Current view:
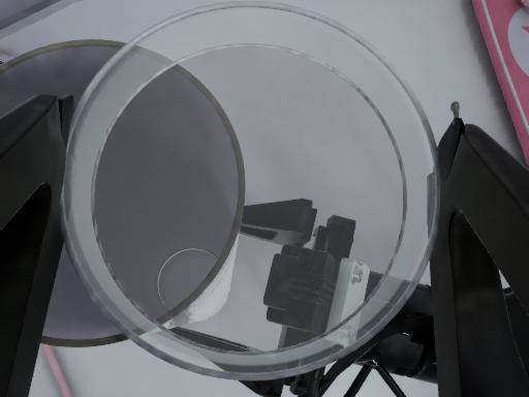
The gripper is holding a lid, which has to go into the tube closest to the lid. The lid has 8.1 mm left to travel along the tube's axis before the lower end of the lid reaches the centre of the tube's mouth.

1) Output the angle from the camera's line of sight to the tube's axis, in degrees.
19°
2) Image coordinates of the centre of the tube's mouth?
[87, 184]
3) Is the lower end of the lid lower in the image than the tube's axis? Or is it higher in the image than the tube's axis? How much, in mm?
Lower, 3 mm
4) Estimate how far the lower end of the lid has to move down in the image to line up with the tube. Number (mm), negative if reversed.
-3
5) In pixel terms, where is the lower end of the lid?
[250, 193]
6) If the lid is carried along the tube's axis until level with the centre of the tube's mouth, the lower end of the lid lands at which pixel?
[249, 201]
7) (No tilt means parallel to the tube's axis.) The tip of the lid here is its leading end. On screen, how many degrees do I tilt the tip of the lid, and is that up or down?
2°, down
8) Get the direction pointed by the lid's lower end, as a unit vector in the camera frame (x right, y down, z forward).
[-0.05, 0.16, 0.99]
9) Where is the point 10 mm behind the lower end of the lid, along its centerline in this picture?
[252, 183]
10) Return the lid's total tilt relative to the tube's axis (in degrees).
3°
